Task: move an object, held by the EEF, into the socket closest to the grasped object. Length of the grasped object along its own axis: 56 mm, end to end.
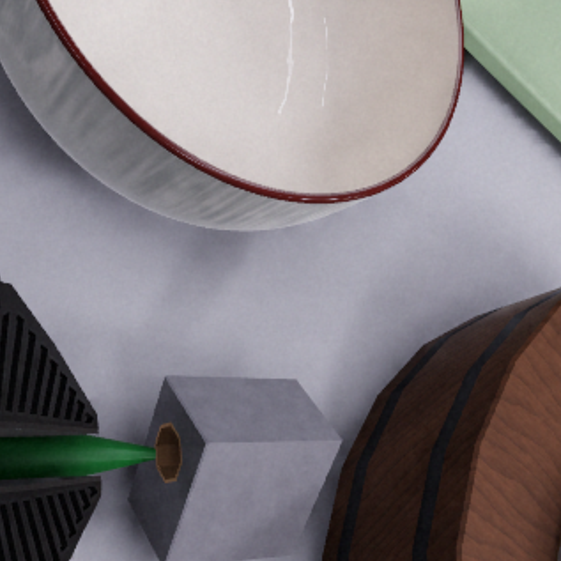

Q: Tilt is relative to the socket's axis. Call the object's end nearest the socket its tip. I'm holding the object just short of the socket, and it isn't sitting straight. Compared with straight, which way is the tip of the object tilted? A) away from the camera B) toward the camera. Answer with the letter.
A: B
